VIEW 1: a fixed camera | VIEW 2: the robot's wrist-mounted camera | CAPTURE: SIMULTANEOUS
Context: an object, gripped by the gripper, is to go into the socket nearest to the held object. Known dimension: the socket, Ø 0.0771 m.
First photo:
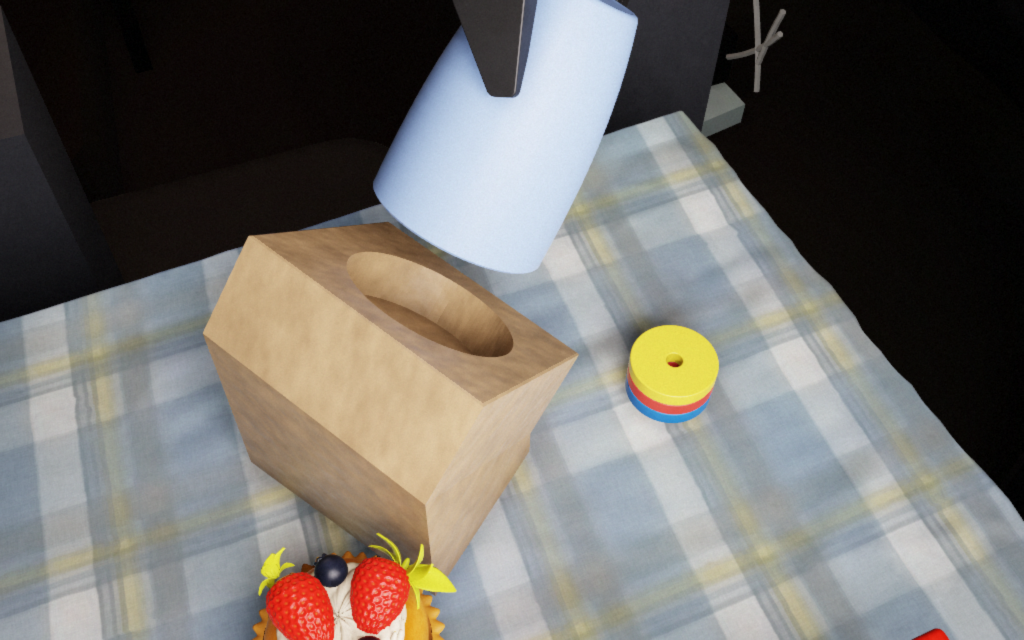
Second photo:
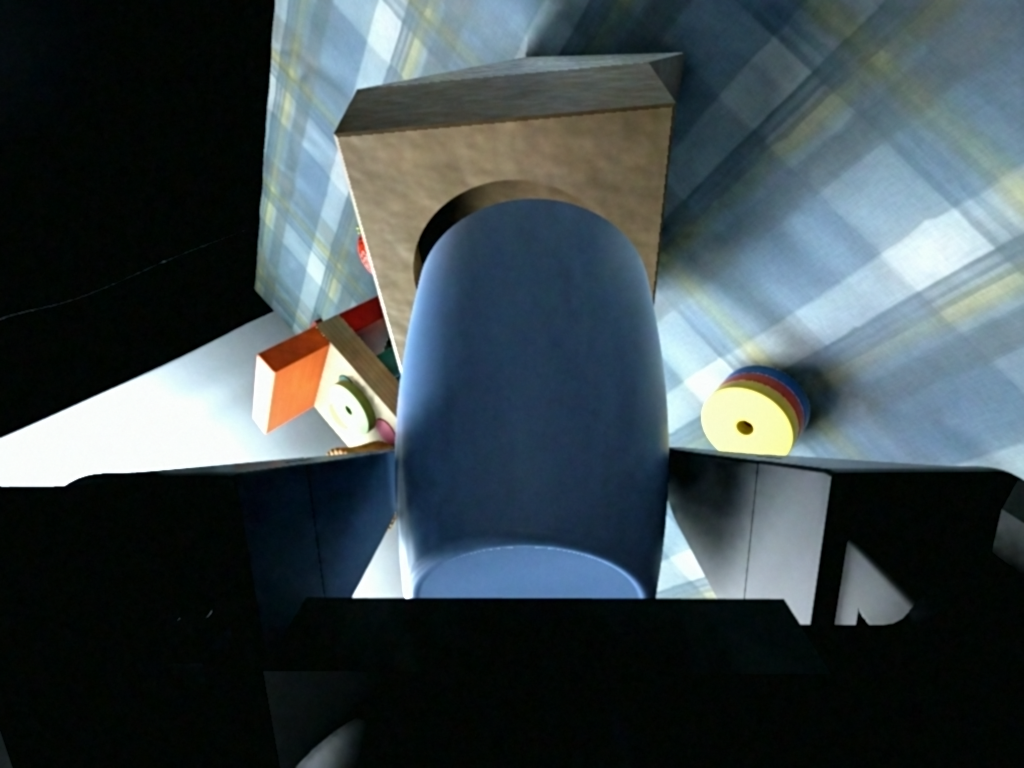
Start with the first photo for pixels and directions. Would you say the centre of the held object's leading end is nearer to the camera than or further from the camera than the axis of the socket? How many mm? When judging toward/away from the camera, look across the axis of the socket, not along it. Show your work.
The first photo: leading end at [457, 223], socket at [431, 302]
The second photo: leading end at [533, 304], socket at [513, 276]
Let g be the gap along the axis, d the offset away from the first photo's camera, and s the offset to the right in the first photo
s ≈ -6.4 mm
In the first photo it looks 33.5 mm out along the axis: 0.94 g + 0.34 d = 33.5
In the second photo it looks 6.1 mm across the axis (right is positive): 0.93 d + 0.37 s = 6.1
Solving: g = 32.3 mm, d = 9.1 mm
Answer: 9.1 mm further

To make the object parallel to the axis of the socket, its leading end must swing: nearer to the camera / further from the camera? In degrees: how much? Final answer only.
3° nearer

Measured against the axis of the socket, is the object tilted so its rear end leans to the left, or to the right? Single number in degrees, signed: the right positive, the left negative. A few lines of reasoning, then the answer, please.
Leading end at [457, 223]
50 mm back along its center line: [512, 116]
If it were straight, that would be at [515, 116]
The difference has a component of 2.2 px to the left
At about 2.54 px/mm, that's 2.2 / 2.54 = 0.9 mm
Its rear end leans asin(0.9 / 50) = 1° that way, so its leading end points to the right
Answer: -1
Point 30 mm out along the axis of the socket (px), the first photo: [465, 241]
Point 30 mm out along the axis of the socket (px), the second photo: [515, 323]
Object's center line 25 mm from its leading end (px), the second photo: [532, 352]
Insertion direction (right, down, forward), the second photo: [-0.02, -0.68, 0.73]
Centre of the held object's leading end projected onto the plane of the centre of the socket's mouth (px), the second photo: [528, 254]
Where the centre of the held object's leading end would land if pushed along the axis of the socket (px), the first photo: [421, 288]

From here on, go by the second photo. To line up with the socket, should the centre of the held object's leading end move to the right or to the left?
Left
